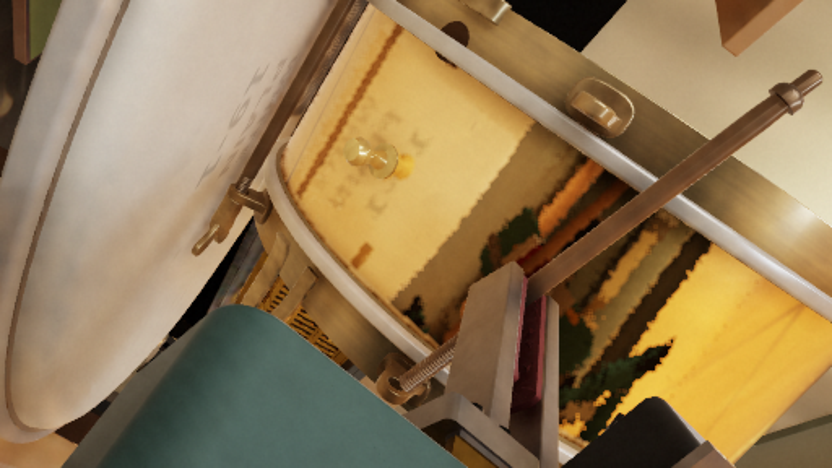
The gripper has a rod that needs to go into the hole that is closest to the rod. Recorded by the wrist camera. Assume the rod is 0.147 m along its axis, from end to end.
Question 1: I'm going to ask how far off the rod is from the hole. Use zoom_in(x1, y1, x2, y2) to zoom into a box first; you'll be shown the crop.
zoom_in(310, 280, 480, 450)
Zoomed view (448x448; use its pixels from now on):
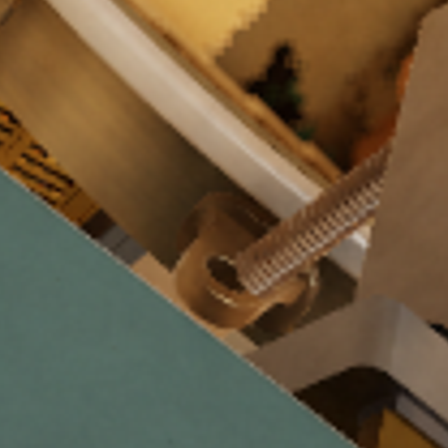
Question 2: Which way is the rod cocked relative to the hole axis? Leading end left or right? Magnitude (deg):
Left, 15°
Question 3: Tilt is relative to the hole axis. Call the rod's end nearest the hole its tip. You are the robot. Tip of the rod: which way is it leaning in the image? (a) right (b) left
b
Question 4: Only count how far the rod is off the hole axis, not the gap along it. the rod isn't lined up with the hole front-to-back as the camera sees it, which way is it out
forward, toward the camera
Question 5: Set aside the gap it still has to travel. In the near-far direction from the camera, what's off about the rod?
It's too near the camera.
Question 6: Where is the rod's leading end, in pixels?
[248, 279]
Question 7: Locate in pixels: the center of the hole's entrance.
[228, 273]
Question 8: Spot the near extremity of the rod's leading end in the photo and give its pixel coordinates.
[240, 289]
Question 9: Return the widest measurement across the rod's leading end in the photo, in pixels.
51 px
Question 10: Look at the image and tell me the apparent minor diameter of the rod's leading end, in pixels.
25 px
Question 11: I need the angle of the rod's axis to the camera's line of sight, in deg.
61°
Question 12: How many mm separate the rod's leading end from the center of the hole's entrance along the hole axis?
6 mm
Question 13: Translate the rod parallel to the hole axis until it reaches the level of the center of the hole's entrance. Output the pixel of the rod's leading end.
[222, 314]
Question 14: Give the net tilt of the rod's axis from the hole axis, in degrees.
15°
